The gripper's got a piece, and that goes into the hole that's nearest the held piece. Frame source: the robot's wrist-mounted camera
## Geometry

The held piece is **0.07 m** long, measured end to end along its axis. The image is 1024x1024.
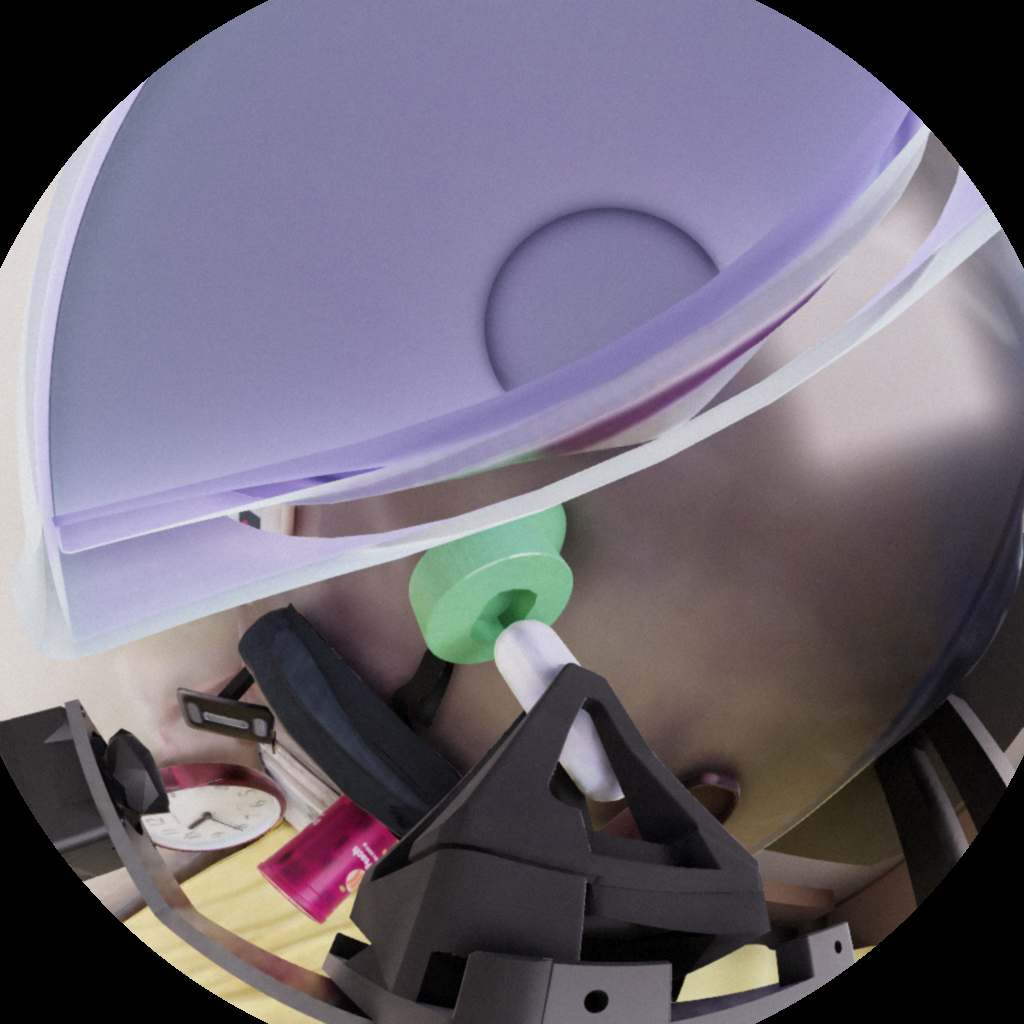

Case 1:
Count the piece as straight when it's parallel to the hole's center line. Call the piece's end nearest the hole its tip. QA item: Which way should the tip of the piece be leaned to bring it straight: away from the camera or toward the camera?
The tip should be leaned 4° away from the camera.
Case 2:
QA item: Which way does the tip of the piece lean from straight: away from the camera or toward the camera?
The tip leans 4° toward the camera.
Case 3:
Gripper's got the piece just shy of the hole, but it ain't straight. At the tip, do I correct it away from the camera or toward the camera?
Away
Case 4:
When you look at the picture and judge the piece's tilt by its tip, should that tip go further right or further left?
The tip should go further right.
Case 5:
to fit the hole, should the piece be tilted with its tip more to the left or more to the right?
right
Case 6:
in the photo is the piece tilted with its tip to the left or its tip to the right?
left
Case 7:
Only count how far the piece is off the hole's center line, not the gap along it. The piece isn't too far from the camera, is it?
No, it isn't.
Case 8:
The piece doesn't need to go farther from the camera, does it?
Yes, it does.
